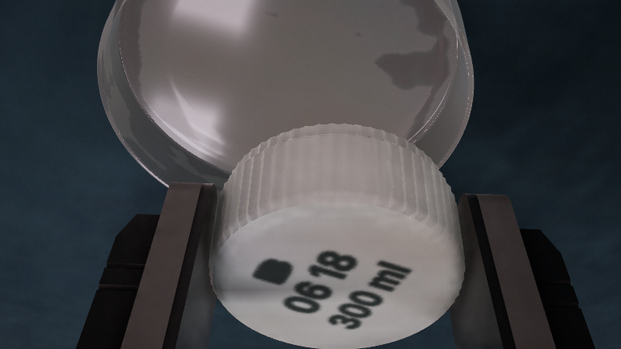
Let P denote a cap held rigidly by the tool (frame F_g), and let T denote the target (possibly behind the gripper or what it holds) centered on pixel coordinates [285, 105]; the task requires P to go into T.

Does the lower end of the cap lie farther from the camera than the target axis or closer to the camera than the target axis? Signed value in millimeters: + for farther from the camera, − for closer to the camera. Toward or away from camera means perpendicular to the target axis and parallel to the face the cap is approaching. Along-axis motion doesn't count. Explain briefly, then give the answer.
Leading end at (336,206), target at (285,105)
Gap along the axis ≈ 5.1 mm
Pushed straight in, it lands at (336,185)
Its miss has a component of 77.0 px farther from the camera
Scale that way ≈ 4.29 px/mm
Offset = 77.0 / 4.29 = 17.9 mm
=> +17.9

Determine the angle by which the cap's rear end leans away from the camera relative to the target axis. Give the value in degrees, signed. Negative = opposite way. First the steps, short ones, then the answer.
If it were straight, the cap would be seen about 48° from end-on
It's seen about 48° from end-on
Its rear end leans 48 - 48 = 0°
=> 0
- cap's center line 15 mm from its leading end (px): (335,275)
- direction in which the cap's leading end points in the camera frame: [0.03, -0.71, 0.71]
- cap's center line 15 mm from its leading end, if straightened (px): (335,275)
